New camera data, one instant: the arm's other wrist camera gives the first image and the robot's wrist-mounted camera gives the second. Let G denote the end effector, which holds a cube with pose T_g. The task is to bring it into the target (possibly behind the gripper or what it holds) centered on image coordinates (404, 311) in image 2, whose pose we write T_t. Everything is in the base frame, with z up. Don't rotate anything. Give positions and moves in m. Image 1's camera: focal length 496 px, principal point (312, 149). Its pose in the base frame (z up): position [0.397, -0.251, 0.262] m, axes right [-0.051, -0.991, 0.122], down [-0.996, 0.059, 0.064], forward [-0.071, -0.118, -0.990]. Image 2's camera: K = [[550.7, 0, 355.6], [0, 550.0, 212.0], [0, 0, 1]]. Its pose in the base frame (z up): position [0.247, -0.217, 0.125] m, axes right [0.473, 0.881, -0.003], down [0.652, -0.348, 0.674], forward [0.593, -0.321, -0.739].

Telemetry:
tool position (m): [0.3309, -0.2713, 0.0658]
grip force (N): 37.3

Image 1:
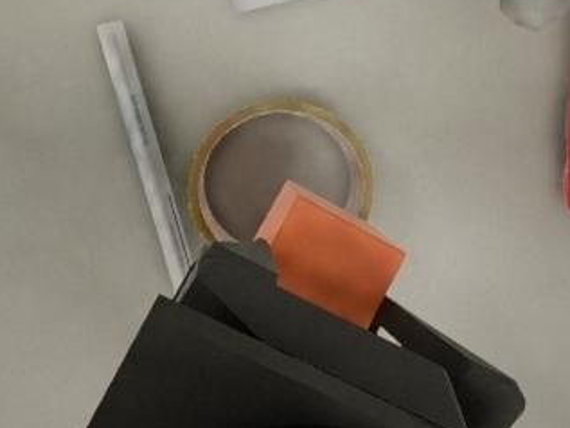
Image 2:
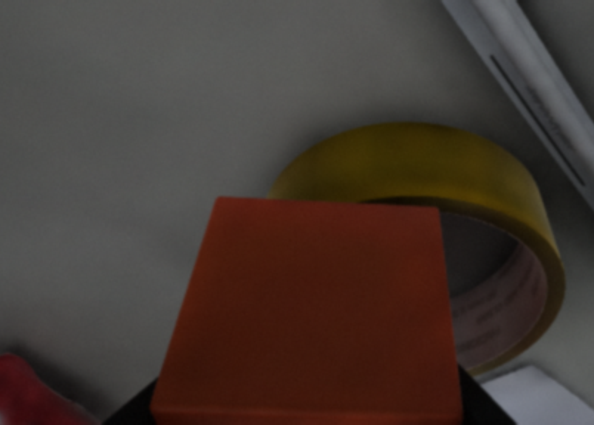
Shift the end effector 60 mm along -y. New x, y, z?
[0.3309, -0.3313, 0.0658]
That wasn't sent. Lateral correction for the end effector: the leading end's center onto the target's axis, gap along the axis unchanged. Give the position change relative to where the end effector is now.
[0.0284, 0.0087, 0.0000]
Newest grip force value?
37.3 N
